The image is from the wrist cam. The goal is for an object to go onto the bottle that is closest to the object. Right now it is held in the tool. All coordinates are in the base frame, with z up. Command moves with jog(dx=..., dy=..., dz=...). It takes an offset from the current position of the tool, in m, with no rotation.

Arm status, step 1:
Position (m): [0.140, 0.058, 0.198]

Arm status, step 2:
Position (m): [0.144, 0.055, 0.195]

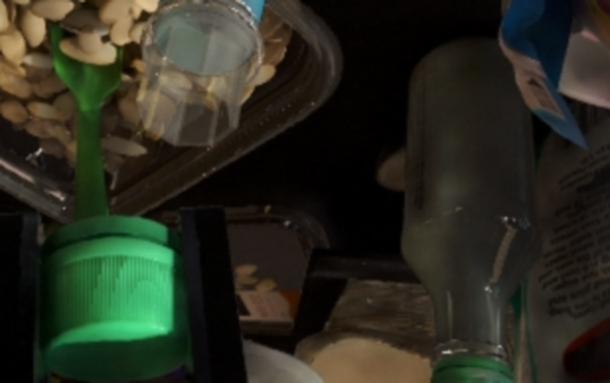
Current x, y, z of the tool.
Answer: [0.144, 0.055, 0.195]
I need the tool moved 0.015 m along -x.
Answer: jog(dx=-0.015, dy=0.000, dz=0.000)
